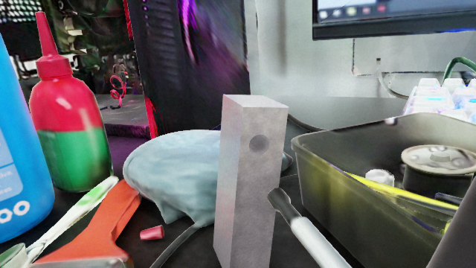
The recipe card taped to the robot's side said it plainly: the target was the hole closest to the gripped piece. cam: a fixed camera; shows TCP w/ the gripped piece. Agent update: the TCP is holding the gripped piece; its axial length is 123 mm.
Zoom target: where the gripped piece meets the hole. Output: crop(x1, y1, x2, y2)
crop(200, 108, 360, 268)
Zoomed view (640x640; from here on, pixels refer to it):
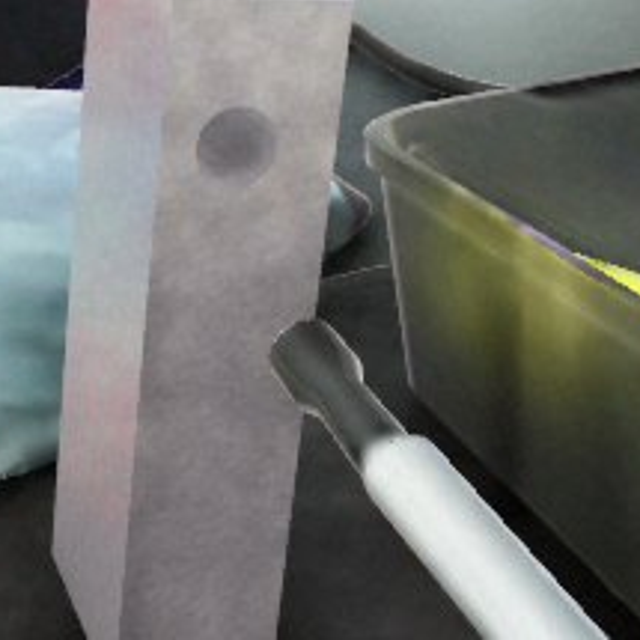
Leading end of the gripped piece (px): (297, 344)
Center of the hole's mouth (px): (237, 147)
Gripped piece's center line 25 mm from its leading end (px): (492, 576)
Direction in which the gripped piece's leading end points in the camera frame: [-0.42, -0.46, 0.78]
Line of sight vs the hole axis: 29°
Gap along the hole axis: 25 mm
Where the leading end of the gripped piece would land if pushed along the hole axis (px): (190, 230)
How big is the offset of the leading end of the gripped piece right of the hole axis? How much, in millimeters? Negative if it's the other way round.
-5
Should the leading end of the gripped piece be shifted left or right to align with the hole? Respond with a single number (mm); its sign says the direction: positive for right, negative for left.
5
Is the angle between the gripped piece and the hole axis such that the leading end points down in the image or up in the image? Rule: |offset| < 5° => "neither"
Up
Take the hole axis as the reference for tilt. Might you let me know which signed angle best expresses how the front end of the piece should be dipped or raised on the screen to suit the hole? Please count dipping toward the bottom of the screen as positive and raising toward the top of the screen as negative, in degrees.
+12°
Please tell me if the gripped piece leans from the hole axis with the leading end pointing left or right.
Left
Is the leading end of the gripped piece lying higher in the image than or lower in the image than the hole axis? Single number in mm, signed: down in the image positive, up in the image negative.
8
